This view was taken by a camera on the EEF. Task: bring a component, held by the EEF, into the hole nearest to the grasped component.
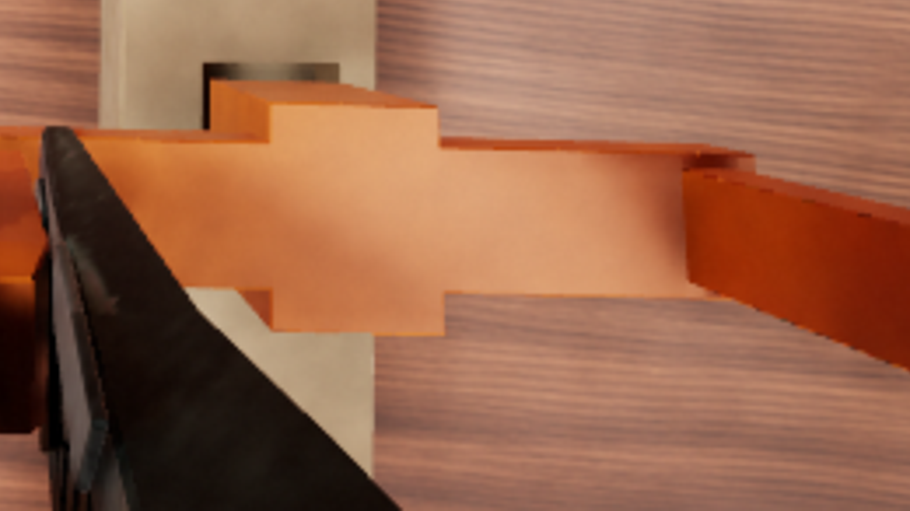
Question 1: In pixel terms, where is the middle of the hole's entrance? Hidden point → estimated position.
(270, 150)

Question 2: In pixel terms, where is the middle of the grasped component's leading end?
(277, 170)

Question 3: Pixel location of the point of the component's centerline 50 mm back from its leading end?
(433, 263)

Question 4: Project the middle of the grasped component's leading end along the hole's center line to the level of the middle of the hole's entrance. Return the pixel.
(264, 158)

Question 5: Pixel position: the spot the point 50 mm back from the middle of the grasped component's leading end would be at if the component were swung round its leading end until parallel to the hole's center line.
(432, 318)

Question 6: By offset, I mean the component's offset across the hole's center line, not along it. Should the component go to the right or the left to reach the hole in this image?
The right

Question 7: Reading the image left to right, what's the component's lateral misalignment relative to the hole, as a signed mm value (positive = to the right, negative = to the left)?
-1 mm

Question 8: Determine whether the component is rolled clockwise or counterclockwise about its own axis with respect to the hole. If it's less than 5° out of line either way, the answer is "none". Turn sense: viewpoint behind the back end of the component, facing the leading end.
none

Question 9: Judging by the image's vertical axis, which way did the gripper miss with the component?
Down

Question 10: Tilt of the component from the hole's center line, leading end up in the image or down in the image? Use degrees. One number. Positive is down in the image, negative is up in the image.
6

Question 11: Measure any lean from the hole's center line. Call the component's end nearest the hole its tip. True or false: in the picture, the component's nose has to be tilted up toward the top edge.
True

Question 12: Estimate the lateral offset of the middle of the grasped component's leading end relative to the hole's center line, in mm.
2 mm
